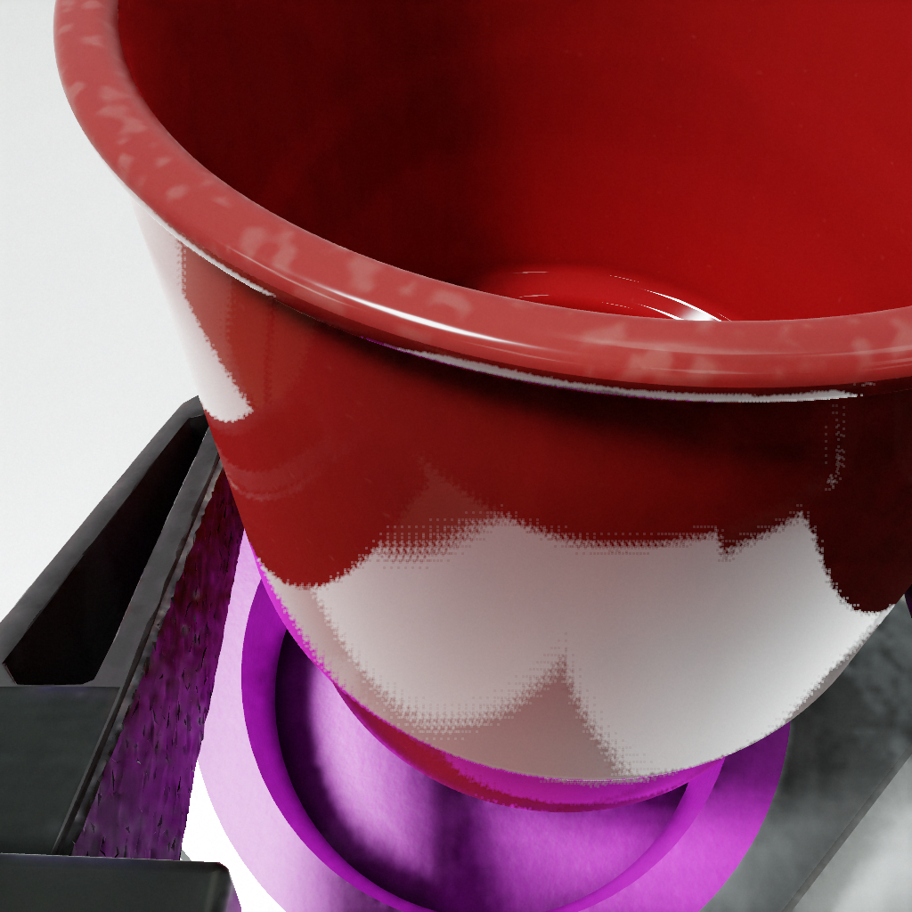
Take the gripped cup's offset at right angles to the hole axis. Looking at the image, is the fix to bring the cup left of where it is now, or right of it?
The fix is to bring it left.
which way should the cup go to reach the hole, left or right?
left
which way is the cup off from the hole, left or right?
right
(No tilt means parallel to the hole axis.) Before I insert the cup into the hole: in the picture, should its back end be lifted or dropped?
Dropped
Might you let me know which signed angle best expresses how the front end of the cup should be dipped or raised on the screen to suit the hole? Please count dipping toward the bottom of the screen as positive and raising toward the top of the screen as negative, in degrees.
-13.7°
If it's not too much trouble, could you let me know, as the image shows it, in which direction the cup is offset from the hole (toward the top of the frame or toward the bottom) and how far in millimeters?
Toward the top of the frame, 8.3 mm
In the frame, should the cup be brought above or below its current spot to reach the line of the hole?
Below
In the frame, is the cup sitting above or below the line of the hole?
Above
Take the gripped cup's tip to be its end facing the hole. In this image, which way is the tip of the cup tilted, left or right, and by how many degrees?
Left, 2.0 degrees
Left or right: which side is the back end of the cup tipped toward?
Right
